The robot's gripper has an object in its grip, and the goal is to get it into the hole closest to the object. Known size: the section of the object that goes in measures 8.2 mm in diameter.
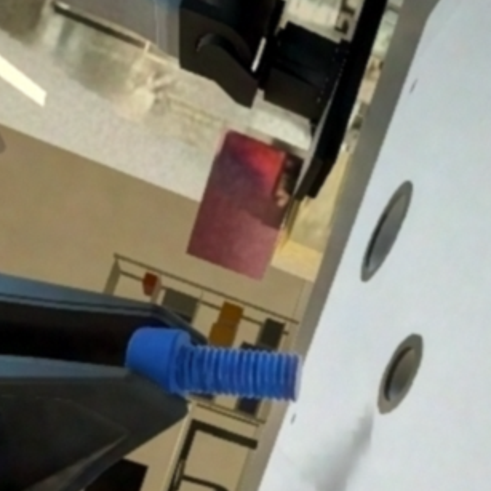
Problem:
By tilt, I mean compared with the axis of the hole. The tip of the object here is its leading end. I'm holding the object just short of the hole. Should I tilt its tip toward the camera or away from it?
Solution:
Away from the camera.
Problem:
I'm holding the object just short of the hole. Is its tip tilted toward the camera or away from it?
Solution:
Toward the camera.
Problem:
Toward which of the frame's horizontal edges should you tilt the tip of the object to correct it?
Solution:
Toward the bottom edge
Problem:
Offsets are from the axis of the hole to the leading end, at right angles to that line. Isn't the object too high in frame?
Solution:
No
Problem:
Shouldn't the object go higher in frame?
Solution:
Yes
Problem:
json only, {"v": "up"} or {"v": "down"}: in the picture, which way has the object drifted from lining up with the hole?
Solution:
{"v": "down"}
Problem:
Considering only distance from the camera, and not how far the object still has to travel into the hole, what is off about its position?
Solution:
It is too far from the camera
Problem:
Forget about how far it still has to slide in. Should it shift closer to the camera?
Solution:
Yes
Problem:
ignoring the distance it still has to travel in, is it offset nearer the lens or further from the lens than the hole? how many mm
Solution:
further from the lens, 6.7 mm
